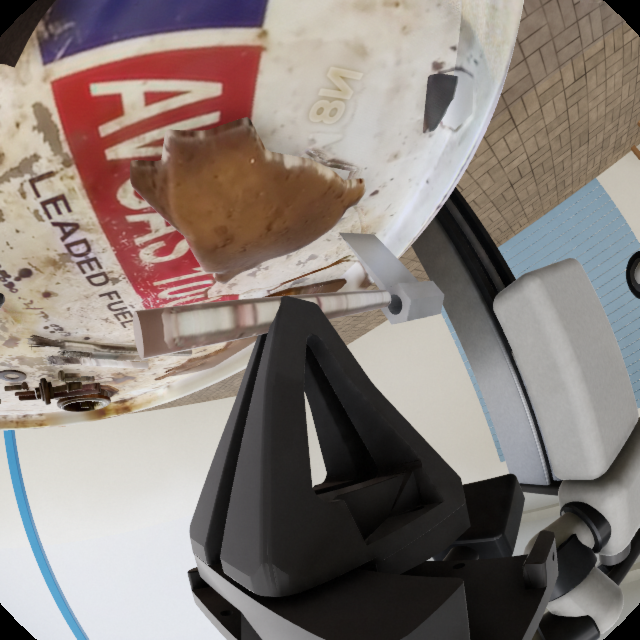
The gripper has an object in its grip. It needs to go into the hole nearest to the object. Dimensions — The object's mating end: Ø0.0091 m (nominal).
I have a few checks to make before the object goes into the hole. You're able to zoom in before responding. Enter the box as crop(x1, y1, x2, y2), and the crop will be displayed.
crop(320, 240, 430, 350)
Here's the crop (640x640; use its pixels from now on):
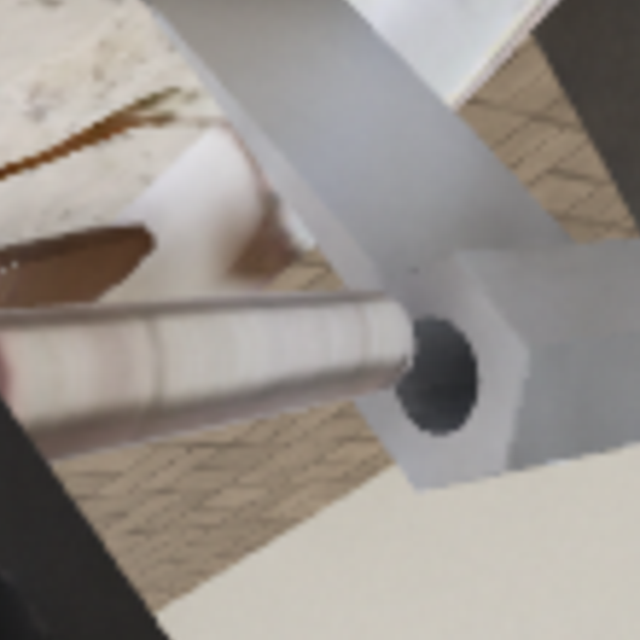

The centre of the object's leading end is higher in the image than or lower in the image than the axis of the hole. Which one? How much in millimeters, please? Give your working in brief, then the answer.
Leading end at (373, 340), hole at (434, 375)
Gap along the axis ≈ 4.5 mm
Pushed straight in, it lands at (411, 335)
Its miss has a component of 43.2 px up in the image
Scale that way ≈ 11.97 px/mm
Offset = 43.2 / 11.97 = 3.6 mm
Answer: 3.6 mm higher

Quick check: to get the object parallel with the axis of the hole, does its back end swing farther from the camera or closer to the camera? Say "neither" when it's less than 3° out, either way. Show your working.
Leading end at (373, 340)
30 mm back along its center line: (145, 371)
If it were straight, that would be at (77, 378)
The difference has a component of 58.9 px closer to the camera
At about 8.33 px/mm, that's 58.9 / 8.33 = 7.1 mm
Its back end leans asin(7.1 / 30) = 14° that way, so its leading end points farther from the camera
Answer: Farther

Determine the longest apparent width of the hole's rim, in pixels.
119

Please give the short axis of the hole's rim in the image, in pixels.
85

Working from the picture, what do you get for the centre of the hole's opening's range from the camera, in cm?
14.4 cm

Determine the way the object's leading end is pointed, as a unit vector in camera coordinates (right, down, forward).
[0.69, -0.13, 0.71]

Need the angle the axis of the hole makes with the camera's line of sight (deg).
44

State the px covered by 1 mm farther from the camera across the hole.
8.6

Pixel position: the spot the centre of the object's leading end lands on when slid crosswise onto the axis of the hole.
(397, 381)
